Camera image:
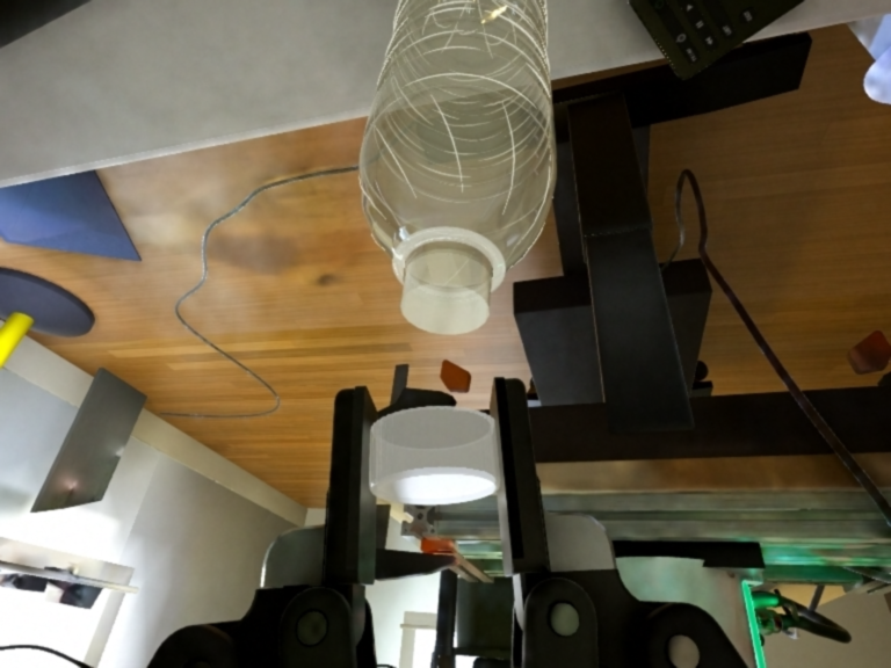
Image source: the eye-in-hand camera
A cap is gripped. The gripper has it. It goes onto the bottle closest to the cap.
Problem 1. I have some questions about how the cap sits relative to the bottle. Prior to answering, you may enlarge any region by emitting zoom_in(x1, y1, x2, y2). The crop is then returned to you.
zoom_in(280, 190, 680, 590)
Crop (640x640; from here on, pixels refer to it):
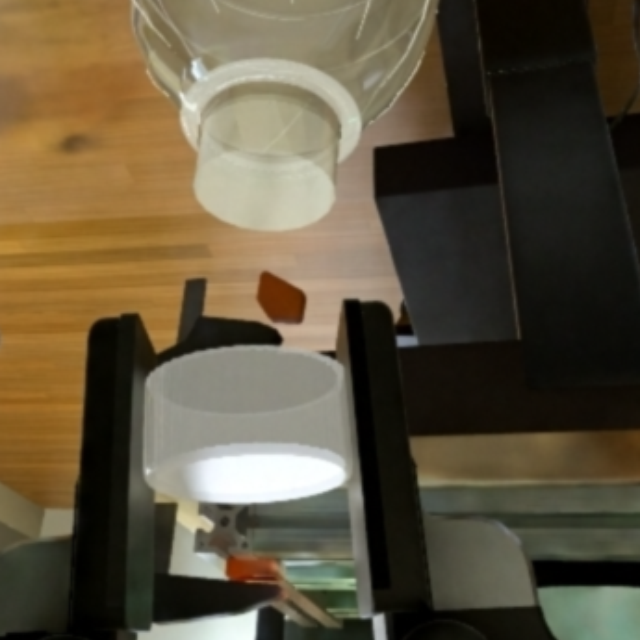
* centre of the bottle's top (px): [264, 193]
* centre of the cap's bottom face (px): [247, 384]
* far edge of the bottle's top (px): [260, 231]
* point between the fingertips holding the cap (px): [244, 328]
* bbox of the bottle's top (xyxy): [193, 148, 335, 231]
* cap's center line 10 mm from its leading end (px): [250, 454]
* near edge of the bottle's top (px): [268, 148]
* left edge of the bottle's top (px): [192, 186]
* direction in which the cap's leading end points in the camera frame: [-0.05, -0.86, 0.52]
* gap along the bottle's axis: 34.7 mm
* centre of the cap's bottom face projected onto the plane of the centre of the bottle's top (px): [265, 187]
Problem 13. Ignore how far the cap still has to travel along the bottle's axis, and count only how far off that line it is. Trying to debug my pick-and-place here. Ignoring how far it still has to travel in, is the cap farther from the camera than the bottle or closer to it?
Closer
